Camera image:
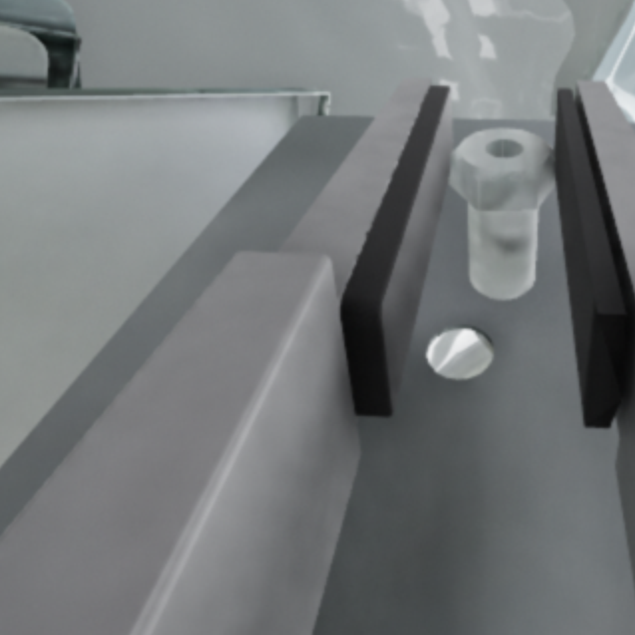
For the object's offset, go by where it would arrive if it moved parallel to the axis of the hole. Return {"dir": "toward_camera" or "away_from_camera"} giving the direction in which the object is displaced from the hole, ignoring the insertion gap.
{"dir": "away_from_camera"}
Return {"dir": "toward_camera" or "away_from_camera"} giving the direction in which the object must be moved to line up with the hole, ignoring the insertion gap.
{"dir": "toward_camera"}
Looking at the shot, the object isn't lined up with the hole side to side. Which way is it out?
Right
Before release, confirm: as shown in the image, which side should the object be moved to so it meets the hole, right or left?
Left
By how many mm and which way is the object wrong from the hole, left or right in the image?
7.2 mm right
